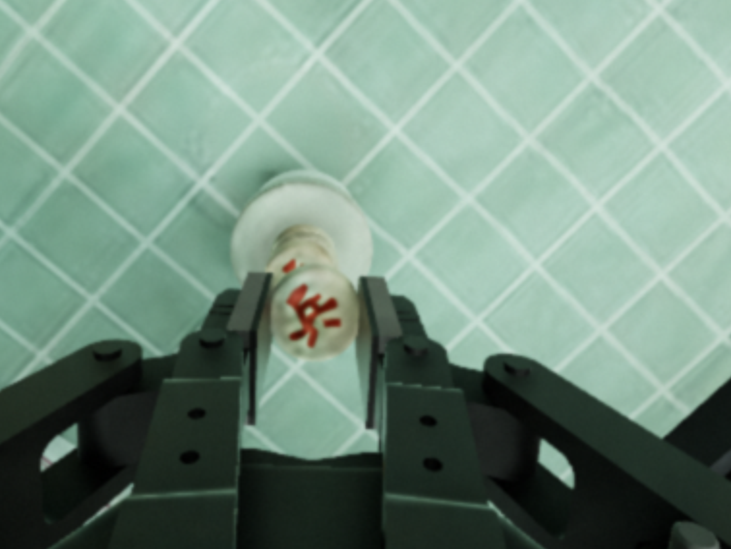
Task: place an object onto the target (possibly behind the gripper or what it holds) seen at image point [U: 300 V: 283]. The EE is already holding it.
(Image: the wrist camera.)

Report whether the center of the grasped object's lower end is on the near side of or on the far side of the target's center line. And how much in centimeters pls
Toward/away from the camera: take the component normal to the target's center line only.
Near side, 0.50 cm
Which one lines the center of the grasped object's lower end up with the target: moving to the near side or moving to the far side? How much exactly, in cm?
Far side, 0.50 cm
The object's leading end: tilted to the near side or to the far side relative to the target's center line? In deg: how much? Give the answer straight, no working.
Far side, 8°
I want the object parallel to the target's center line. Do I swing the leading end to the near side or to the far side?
Near side
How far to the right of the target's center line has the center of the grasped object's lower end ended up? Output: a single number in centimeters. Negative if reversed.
0.46
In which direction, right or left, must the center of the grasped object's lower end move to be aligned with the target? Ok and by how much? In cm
Left, 0.46 cm
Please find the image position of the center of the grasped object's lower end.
(314, 306)
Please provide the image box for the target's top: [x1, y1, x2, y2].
[263, 248, 337, 318]
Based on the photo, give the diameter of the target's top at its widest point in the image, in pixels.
74 px
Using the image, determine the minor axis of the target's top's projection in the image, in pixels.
70 px
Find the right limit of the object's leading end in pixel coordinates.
(359, 308)
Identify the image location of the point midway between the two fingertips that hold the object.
(314, 318)
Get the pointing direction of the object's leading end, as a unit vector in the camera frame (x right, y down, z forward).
[-0.03, -0.05, 1.00]
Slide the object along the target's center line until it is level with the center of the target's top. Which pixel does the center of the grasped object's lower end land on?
(315, 269)
